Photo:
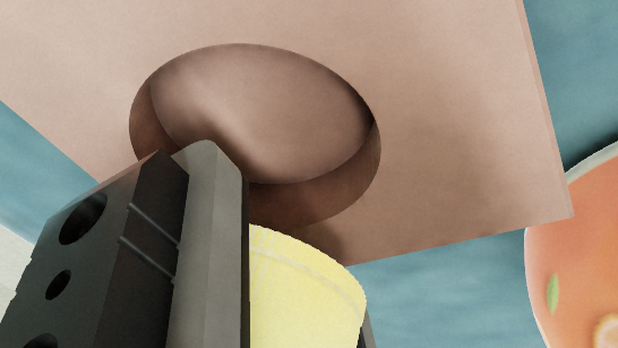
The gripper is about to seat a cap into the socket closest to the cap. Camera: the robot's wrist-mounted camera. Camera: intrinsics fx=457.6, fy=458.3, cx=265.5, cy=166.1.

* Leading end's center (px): x=261, y=276
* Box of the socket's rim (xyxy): [128, 43, 380, 229]
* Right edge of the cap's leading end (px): x=362, y=310
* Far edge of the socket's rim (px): x=243, y=227
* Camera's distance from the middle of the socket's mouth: 6.3 cm
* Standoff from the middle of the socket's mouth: 0.97 cm
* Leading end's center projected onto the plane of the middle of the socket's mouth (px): x=268, y=223

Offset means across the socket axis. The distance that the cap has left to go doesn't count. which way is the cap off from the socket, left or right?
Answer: right

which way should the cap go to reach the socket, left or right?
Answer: left

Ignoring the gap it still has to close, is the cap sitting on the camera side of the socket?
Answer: No

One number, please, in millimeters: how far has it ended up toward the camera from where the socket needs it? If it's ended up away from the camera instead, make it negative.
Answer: -15.2 mm

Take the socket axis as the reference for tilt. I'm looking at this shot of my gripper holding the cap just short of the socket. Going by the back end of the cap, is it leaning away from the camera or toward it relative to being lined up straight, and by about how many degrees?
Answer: Away from the camera, 8°
